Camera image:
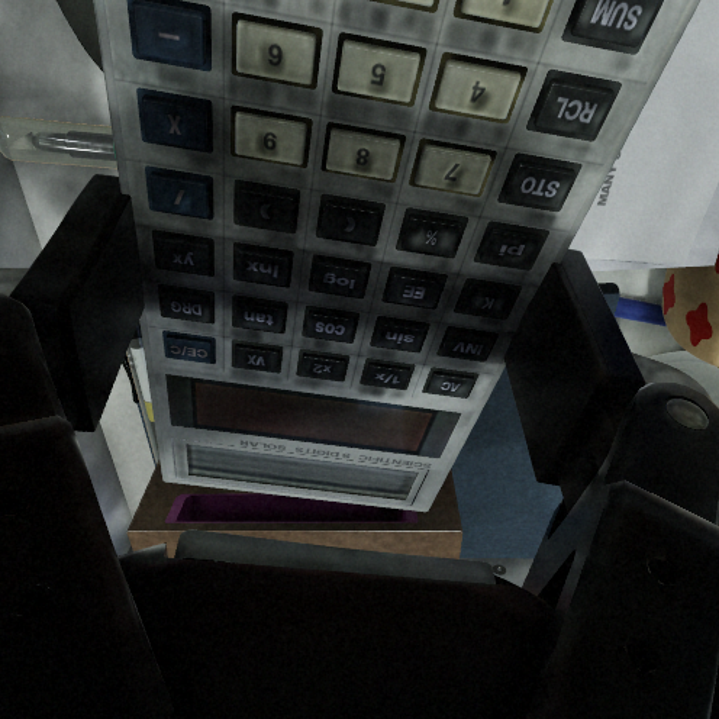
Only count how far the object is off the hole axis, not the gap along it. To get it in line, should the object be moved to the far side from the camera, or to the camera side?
To the far side from the camera, 16 mm.

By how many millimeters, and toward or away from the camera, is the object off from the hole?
16 mm toward the camera.

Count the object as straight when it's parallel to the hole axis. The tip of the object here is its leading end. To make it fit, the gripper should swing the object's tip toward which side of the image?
Right

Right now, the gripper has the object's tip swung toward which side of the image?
Left

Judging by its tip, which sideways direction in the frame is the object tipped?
Left

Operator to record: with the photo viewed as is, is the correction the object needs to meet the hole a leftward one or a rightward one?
Leftward

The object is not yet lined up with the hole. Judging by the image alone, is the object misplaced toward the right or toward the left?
Toward the right

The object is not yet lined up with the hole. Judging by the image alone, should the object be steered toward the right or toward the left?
Toward the left

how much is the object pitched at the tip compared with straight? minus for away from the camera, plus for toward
-17°

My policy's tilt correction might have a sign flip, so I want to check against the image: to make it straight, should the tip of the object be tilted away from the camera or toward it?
The tip should be tilted toward the camera.

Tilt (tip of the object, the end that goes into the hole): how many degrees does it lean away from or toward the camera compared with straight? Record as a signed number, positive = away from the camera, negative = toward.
17°
